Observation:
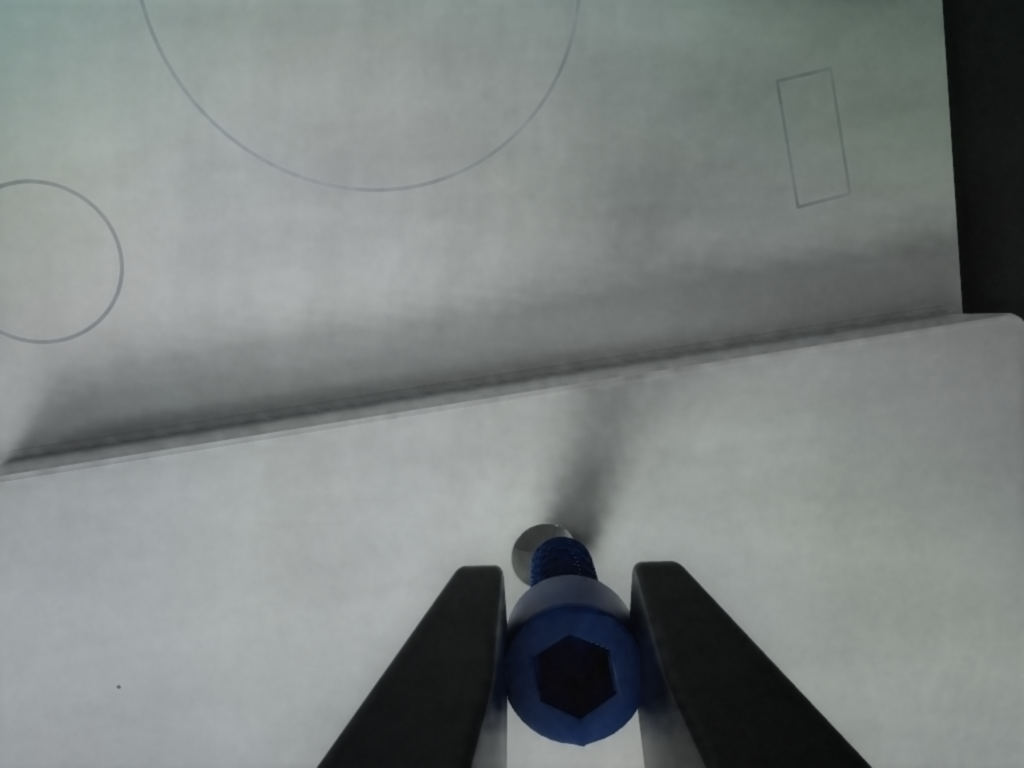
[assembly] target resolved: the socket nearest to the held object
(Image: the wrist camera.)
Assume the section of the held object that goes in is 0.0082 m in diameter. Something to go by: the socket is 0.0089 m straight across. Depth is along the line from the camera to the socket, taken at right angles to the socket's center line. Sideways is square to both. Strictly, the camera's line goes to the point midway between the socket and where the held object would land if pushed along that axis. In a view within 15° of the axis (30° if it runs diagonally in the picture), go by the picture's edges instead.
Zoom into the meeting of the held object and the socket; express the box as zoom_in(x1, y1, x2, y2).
zoom_in(440, 450, 710, 720)
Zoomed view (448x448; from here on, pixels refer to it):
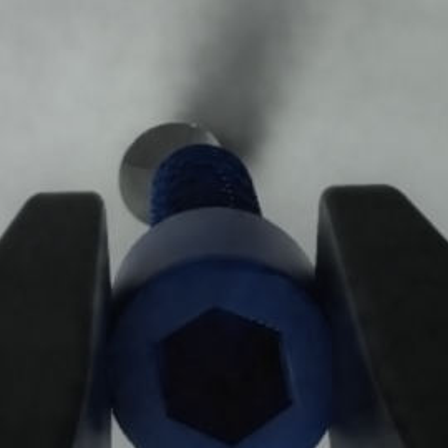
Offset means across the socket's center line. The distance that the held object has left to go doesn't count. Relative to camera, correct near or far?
Near
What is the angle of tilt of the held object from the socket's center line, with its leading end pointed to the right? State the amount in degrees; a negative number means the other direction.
7
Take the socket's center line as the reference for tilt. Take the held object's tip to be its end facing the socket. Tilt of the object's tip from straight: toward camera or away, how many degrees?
Away, 6°
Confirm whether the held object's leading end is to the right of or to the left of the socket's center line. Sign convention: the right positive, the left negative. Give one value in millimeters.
1.5
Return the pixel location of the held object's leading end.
(202, 192)
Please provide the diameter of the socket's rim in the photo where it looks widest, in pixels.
109 px
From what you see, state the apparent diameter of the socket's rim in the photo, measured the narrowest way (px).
102 px
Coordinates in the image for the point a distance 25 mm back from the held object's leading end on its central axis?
(218, 341)
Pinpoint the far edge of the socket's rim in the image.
(196, 223)
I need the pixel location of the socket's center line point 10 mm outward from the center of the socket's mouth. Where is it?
(197, 226)
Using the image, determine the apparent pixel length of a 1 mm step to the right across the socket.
12.1
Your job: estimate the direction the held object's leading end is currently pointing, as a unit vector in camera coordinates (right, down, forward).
[0.04, -0.05, 1.00]
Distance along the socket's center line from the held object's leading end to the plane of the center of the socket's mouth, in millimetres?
3.3 mm
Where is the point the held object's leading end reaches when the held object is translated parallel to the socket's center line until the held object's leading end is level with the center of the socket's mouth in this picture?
(194, 177)
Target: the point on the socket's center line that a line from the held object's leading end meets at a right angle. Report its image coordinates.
(181, 191)
